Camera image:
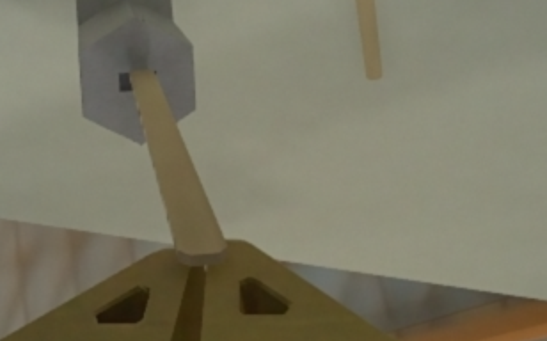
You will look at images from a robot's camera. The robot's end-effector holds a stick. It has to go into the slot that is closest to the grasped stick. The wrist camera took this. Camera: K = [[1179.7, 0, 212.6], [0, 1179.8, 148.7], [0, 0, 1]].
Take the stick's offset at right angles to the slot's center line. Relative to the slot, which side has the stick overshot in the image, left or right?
Right
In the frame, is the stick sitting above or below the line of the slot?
Above
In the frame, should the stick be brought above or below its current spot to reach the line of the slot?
Below
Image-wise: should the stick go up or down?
Down
